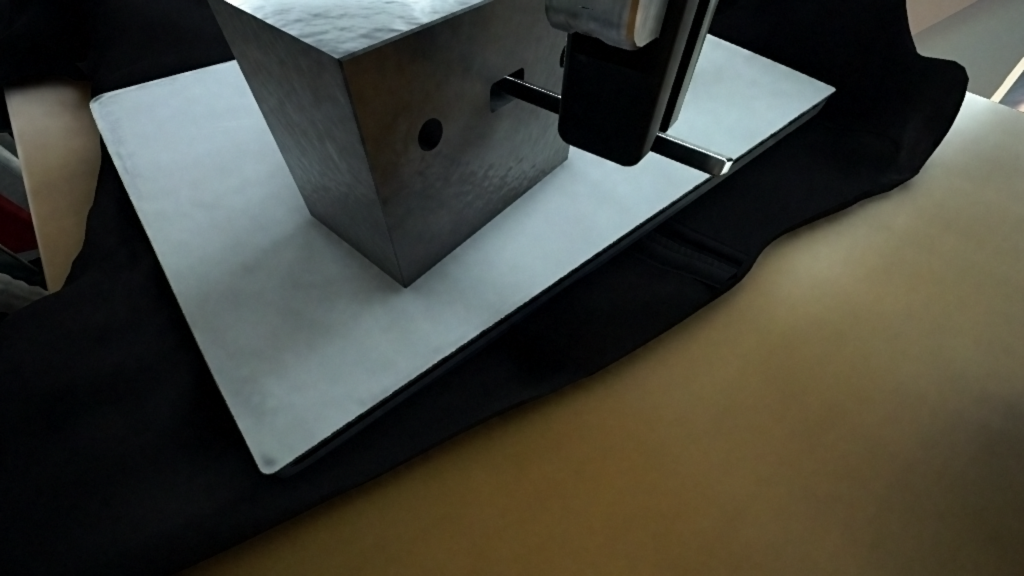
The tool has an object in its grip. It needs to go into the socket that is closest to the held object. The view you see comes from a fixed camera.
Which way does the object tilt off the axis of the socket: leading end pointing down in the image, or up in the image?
down
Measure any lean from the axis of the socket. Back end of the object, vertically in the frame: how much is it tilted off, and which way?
2°, up
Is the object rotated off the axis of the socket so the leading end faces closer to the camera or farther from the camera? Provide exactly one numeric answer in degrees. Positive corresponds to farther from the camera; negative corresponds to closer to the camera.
1
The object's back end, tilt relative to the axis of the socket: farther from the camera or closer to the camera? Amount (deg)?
1° closer
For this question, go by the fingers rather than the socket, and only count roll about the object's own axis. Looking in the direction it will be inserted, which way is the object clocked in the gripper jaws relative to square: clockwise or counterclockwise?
Clockwise
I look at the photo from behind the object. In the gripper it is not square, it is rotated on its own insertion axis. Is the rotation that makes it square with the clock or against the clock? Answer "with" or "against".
against
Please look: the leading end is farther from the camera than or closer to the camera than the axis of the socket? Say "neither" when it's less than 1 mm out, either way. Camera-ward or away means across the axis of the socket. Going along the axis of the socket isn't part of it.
closer
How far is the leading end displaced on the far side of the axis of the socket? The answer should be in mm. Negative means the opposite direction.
-2.2
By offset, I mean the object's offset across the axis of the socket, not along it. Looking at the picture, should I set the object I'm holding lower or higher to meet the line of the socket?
lower
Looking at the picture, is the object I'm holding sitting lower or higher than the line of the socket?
higher
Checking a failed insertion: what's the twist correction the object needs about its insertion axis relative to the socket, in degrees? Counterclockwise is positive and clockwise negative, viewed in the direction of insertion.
26°
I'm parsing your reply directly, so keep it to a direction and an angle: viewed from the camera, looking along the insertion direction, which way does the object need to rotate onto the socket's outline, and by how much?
counterclockwise 26°
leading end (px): (510, 85)
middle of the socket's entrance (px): (507, 90)
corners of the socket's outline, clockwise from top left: (489, 85), (524, 65), (523, 94), (490, 114)
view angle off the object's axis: 56°
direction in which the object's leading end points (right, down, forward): [-0.78, -0.49, 0.39]
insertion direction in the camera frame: [-0.78, -0.52, 0.36]
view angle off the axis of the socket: 56°
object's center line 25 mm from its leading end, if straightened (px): (589, 120)
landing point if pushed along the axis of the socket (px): (505, 83)
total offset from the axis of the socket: 2.6 mm
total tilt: 2°
